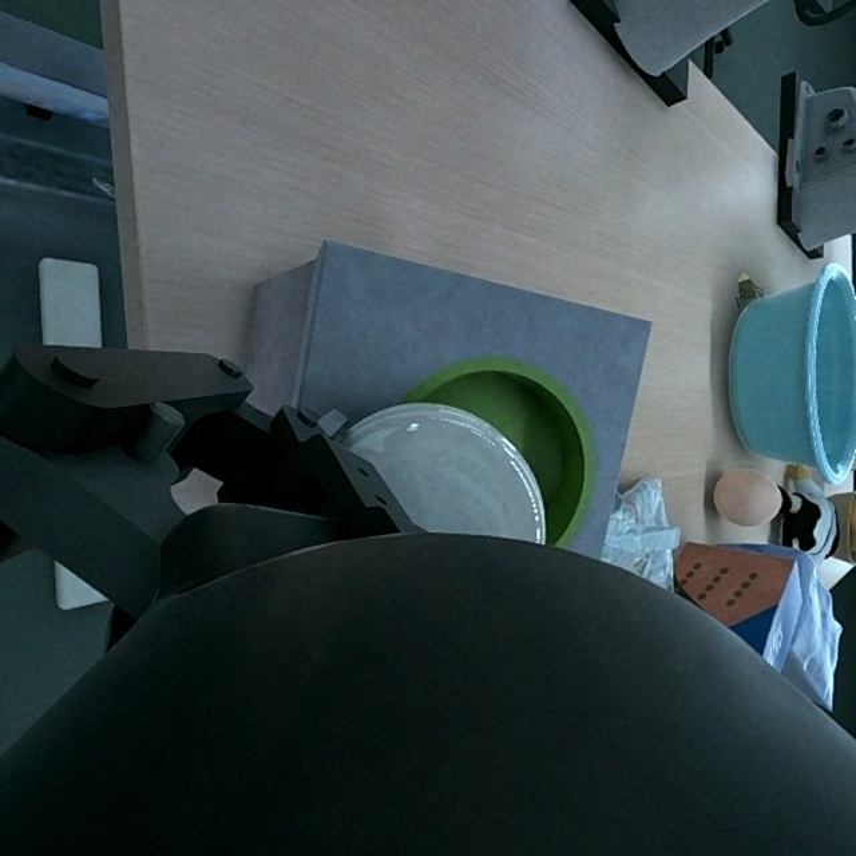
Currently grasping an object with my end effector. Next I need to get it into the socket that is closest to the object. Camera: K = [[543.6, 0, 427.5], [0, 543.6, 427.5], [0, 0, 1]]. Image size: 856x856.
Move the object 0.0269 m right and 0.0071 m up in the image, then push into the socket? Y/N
No. Tilt the object's tail end 15 deg right, pivoting on its leading end. Then make that move, and slide it straight in.
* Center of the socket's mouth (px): (489,478)
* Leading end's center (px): (422,514)
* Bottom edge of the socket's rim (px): (487,581)
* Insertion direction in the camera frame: [-0.27, -0.13, 0.95]
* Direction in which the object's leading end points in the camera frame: [-0.02, -0.13, 0.99]
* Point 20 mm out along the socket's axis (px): (513,492)
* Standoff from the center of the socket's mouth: 0.0112 m
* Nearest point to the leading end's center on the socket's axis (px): (502,486)
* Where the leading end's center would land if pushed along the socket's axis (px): (413,504)
